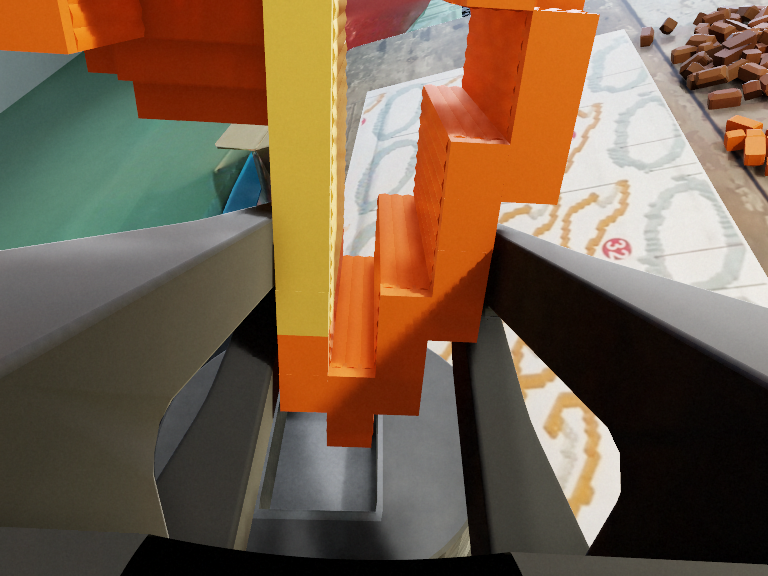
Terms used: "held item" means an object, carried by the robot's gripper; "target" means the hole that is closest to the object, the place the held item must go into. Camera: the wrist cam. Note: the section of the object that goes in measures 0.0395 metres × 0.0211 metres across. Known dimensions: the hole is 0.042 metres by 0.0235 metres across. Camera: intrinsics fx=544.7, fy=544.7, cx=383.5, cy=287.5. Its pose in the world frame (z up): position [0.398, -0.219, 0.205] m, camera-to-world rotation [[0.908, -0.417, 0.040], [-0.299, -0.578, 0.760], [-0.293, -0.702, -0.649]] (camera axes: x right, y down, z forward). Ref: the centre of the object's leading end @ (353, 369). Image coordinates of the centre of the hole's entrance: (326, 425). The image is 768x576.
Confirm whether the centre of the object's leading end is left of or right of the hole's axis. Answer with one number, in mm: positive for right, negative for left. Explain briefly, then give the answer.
Leading end at (353, 369), hole at (326, 425)
Gap along the axis ≈ 26.9 mm
Pushed straight in, it lands at (351, 458)
Its miss has a component of 25.0 px right
Scale that way ≈ 4.51 px/mm
Offset = 25.0 / 4.51 = 5.5 mm
So: 5.5

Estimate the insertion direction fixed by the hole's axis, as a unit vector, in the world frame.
[-0.35, 0.00, -0.94]

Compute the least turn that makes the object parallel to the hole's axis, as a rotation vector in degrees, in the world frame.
[6, -3, -2]

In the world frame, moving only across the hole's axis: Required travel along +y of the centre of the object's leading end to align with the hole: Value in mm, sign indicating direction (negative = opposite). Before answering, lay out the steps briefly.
Move right ≈ -5.5 mm, along [0.91, -0.23, -0.34]
Move farther from the camera ≈ 9.1 mm, along [0.22, 0.97, -0.08]
y: -5.5 × -0.23 + 9.1 × 0.97 = 10.1 mm
So: 10.1

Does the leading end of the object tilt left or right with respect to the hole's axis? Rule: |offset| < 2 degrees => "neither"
neither

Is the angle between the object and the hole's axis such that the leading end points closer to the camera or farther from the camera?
Closer

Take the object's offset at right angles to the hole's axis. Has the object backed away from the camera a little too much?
No

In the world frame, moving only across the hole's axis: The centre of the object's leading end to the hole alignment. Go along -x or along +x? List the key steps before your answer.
Move right ≈ -5.5 mm, along [0.91, -0.23, -0.34]
Move farther from the camera ≈ 9.1 mm, along [0.22, 0.97, -0.08]
x: -5.5 × 0.91 + 9.1 × 0.22 = -3.0 mm
So: -x

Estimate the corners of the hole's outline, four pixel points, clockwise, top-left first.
(288, 359), (378, 362), (377, 511), (257, 508)

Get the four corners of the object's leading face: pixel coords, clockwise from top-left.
(339, 313), (373, 314), (372, 449), (325, 447)

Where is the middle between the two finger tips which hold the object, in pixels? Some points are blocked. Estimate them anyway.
(378, 241)

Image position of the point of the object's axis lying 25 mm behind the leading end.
(358, 248)

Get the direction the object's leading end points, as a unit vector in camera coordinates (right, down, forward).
[-0.06, 0.87, 0.49]

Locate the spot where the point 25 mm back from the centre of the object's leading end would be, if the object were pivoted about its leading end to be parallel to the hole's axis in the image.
(355, 258)

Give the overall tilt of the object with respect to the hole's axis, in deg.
7

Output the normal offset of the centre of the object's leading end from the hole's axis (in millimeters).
10.7
